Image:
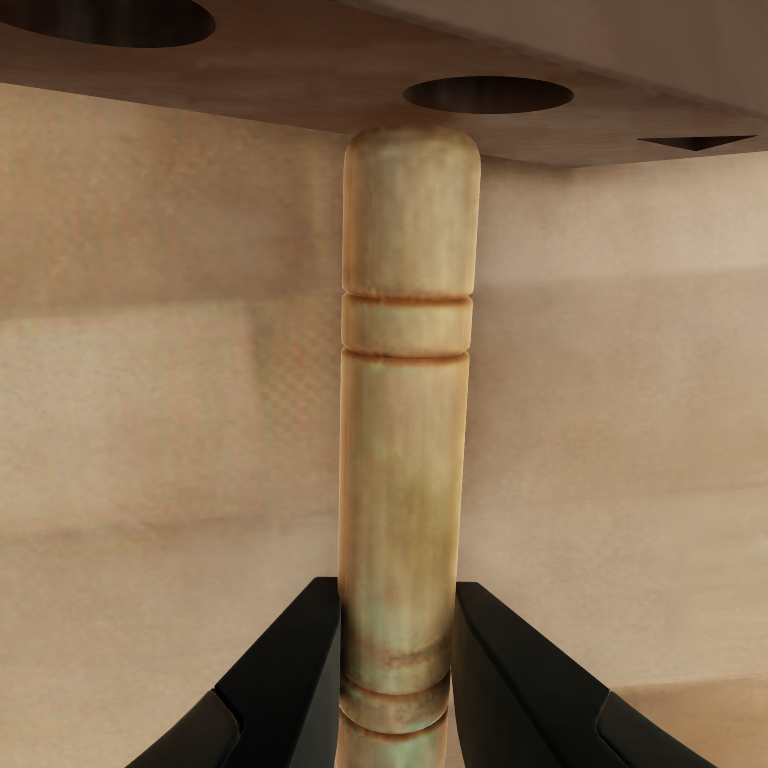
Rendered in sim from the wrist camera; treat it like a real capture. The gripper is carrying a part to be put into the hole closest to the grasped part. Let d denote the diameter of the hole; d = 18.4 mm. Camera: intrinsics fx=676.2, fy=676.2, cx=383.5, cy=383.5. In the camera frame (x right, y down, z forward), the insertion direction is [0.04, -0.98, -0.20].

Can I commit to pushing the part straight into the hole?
No. Move the part 8.3 mm right and 10.2 mm toward the camera. Then slide it straight in.
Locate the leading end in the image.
(412, 128)
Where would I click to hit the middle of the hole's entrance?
(486, 97)
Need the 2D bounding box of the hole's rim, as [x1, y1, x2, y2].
[402, 76, 574, 114]
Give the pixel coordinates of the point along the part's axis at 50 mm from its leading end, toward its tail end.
(401, 504)
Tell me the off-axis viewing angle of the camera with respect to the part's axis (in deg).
82.4 degrees
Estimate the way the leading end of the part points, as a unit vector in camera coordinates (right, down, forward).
[0.02, -0.97, -0.23]
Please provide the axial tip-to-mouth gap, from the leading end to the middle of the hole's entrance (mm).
1.8 mm
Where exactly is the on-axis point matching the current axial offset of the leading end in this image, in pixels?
(485, 114)
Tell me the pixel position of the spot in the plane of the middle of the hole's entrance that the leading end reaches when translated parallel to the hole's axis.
(413, 113)
